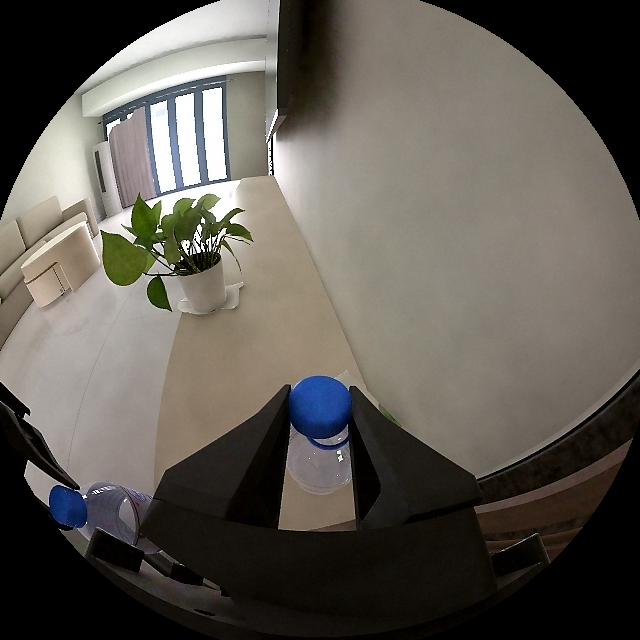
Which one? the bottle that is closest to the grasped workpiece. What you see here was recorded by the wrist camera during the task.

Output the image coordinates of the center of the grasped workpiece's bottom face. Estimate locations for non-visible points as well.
[319, 413]
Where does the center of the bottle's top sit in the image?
[330, 418]
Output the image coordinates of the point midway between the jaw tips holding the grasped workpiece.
[319, 394]
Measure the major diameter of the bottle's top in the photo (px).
46
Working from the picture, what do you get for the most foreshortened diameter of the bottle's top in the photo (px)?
41
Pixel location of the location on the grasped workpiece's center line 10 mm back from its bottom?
[320, 401]
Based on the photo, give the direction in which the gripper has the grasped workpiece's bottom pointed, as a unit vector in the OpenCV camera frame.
[-0.03, 0.83, 0.56]
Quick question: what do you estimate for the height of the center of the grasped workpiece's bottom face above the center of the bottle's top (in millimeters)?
15
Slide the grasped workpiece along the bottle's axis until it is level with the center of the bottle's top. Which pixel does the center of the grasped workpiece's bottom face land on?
[318, 423]
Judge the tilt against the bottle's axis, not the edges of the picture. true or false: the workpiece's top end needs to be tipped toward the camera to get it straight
true
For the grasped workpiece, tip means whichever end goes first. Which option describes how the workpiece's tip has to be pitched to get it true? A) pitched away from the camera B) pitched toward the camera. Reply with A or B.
A
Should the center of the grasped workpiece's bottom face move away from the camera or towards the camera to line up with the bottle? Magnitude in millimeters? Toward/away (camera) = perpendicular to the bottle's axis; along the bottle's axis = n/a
4 mm away
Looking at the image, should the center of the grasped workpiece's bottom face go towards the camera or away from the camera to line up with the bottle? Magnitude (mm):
4 mm away
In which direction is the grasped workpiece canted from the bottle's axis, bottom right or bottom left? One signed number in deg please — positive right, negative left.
1
